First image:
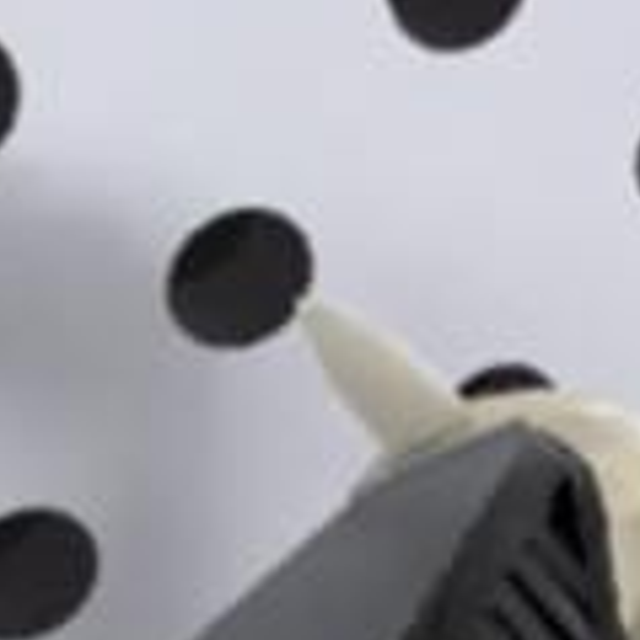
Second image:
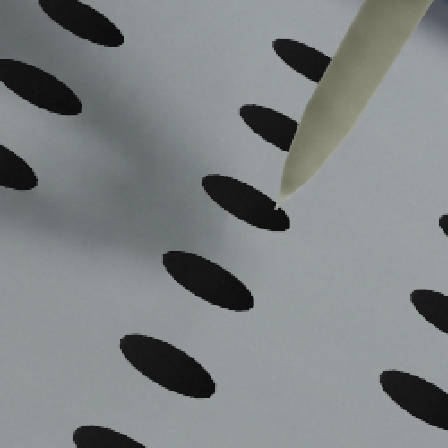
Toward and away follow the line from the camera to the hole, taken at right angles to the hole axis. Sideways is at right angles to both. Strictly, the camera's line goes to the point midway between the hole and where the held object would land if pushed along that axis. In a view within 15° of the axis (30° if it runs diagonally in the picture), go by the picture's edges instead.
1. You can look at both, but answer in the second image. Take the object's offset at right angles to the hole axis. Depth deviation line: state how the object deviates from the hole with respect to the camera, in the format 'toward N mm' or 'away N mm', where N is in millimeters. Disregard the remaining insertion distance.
away 1.8 mm

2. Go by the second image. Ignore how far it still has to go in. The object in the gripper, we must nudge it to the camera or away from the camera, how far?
To the camera, 1.8 mm.

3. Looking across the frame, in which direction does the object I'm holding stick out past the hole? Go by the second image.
To the right.

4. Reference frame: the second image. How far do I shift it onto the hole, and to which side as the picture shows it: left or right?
2.3 mm to the left
